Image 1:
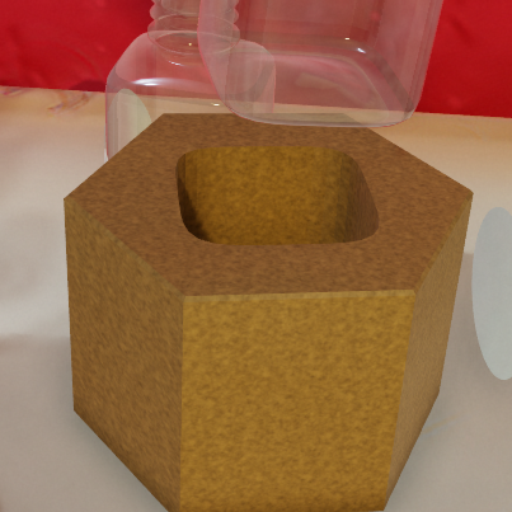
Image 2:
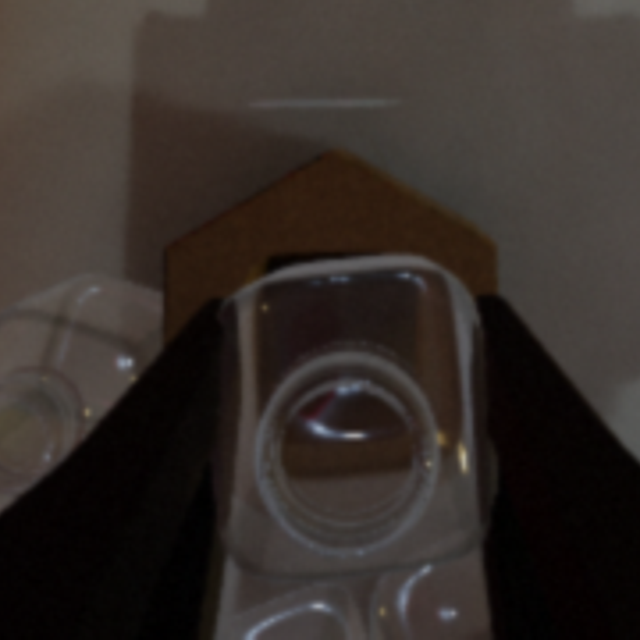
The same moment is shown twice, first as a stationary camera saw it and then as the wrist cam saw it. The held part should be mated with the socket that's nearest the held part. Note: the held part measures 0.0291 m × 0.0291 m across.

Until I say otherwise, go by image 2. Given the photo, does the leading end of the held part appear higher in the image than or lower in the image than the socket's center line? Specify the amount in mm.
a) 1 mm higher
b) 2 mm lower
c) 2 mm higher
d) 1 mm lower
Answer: c
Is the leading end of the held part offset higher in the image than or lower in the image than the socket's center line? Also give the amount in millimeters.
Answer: higher, 2 mm
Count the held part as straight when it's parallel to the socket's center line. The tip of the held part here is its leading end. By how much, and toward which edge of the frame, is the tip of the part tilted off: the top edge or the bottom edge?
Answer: 5° toward the bottom edge
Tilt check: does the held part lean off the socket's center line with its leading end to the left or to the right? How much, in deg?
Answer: left, 1°
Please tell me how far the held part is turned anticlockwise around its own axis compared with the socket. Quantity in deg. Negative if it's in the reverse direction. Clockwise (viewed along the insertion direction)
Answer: 5
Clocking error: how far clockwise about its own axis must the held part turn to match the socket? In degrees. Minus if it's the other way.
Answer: 5
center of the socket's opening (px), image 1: (275, 192)
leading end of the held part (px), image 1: (302, 86)
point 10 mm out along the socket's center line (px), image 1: (279, 134)
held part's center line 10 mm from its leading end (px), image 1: (313, 20)
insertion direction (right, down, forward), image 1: [-0.08, 0.83, 0.55]
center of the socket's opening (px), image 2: (330, 346)
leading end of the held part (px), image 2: (357, 361)
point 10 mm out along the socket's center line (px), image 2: (326, 360)
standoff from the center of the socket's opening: 20 mm
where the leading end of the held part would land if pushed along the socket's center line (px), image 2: (361, 333)
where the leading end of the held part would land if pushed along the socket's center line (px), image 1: (293, 208)
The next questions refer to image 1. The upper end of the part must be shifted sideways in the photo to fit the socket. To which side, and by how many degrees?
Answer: Left, 5°
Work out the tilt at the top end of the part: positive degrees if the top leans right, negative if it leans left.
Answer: +5°
